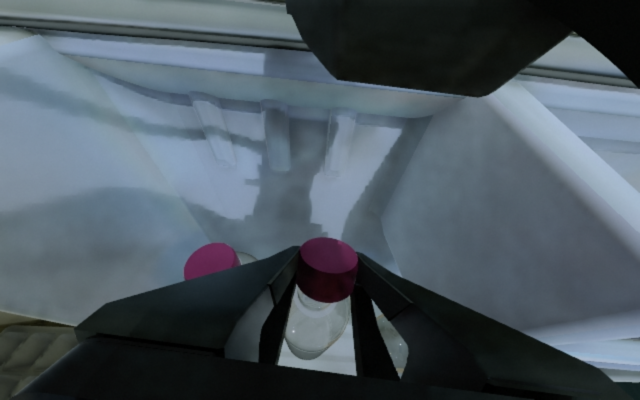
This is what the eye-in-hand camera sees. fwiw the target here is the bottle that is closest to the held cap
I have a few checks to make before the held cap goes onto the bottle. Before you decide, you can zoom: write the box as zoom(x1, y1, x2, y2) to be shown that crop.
zoom(250, 230, 390, 370)
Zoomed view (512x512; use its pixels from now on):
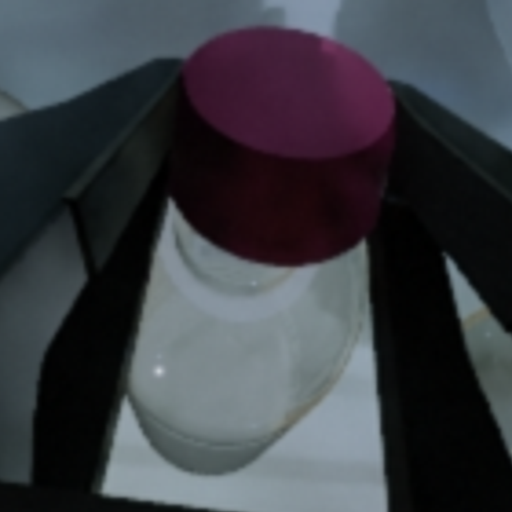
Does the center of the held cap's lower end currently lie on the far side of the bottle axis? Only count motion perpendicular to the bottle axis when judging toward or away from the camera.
No
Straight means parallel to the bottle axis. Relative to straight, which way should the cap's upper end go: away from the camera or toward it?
Its upper end should go toward the camera.
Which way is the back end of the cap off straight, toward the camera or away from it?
Away from the camera, by 27°.
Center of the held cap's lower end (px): [273, 176]
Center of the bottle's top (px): [244, 204]
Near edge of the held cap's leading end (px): [252, 265]
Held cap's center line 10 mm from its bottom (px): [283, 119]
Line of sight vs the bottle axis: 18°
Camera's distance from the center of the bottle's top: 13.4 cm
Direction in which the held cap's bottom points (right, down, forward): [-0.13, 0.93, 0.34]
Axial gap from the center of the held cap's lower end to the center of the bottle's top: 28.1 mm
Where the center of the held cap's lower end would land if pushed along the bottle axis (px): [257, 236]
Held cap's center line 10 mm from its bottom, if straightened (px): [280, 148]
